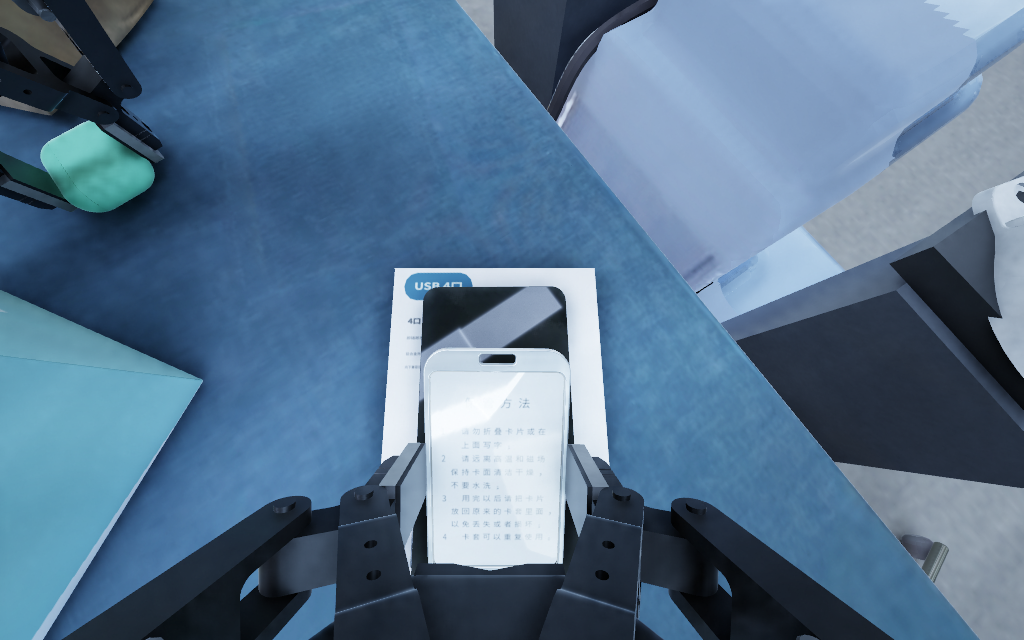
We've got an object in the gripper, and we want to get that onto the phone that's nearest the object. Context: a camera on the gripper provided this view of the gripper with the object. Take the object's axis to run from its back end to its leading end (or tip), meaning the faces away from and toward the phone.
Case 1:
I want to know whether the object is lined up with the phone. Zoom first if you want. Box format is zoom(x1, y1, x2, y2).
zoom(200, 90, 750, 640)
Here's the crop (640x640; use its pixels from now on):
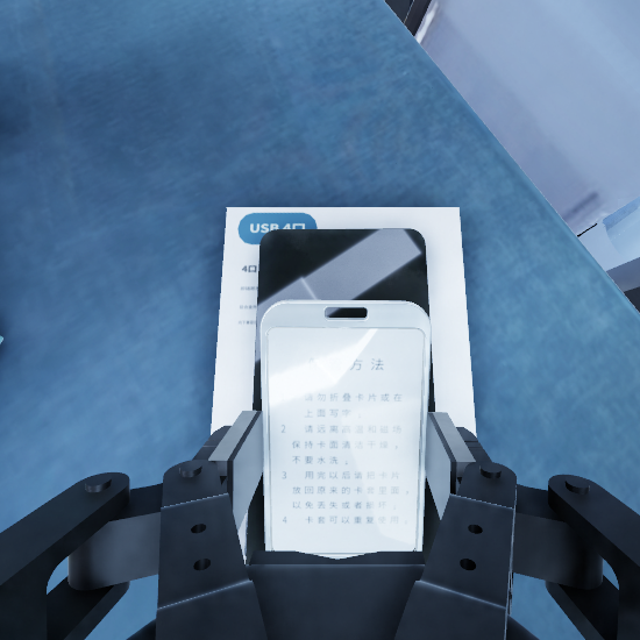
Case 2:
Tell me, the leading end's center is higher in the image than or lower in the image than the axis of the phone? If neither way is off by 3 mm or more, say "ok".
ok
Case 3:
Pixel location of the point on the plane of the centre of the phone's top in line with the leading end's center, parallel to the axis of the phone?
[345, 427]
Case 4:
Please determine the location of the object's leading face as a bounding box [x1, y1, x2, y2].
[260, 298, 431, 553]
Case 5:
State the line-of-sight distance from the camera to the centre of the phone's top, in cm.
17.6 cm
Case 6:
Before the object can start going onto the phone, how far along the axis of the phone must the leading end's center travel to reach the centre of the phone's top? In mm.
Unclear from nearly end-on: about 15 to 34 mm. A side view would settle it.
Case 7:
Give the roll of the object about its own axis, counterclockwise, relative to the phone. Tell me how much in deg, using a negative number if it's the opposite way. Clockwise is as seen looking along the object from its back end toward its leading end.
-1
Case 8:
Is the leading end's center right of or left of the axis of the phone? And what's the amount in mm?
Right, 0.5 mm
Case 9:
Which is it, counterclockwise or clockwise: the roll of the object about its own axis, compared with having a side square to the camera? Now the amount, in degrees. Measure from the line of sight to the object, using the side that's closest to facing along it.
Counterclockwise, 2°
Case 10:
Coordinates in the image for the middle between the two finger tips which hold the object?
[344, 442]
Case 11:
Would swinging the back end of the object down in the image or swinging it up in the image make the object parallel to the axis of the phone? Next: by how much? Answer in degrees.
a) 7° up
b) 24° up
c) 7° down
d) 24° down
b
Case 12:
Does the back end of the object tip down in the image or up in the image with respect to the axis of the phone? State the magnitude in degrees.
Down, 24°
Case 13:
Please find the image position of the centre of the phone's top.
[344, 425]
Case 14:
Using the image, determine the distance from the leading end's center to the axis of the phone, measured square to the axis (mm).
0.8 mm
